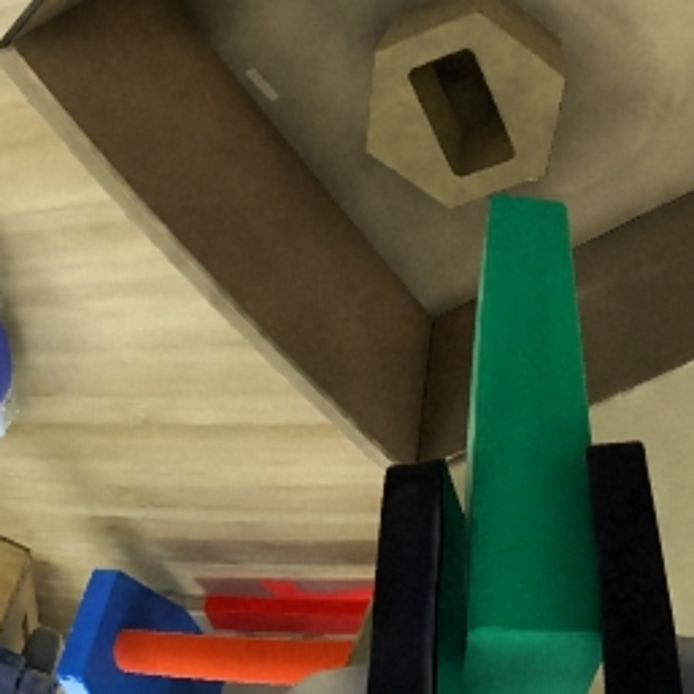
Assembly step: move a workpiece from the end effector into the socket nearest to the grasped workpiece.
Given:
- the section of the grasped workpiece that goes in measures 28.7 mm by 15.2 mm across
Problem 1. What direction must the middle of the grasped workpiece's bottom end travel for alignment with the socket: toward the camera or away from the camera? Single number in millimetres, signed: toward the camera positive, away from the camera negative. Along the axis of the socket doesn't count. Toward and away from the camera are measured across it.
17
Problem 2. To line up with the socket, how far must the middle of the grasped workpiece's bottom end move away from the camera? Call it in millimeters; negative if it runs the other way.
-17
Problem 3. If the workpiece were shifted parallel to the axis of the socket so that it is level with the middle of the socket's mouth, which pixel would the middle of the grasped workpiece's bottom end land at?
(519, 184)
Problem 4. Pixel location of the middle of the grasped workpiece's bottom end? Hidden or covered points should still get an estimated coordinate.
(520, 259)
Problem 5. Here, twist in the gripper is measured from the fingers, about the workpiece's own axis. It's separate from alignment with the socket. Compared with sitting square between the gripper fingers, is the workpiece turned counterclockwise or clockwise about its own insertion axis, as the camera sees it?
Clockwise
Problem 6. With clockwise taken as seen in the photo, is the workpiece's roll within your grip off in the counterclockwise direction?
No
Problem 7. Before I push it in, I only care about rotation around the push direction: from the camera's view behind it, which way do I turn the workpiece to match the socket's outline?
Counterclockwise
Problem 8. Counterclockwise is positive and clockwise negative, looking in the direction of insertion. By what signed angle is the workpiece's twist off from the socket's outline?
-28°
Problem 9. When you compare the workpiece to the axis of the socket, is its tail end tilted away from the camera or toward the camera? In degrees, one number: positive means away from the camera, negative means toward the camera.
0
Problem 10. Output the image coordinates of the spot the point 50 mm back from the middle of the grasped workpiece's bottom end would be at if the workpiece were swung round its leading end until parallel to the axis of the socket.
(522, 440)
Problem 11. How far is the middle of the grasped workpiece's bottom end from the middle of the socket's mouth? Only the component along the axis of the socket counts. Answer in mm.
33 mm
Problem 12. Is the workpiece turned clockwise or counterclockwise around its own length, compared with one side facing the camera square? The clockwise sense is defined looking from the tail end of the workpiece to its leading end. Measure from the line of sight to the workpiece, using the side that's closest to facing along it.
clockwise
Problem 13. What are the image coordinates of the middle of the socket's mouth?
(462, 115)
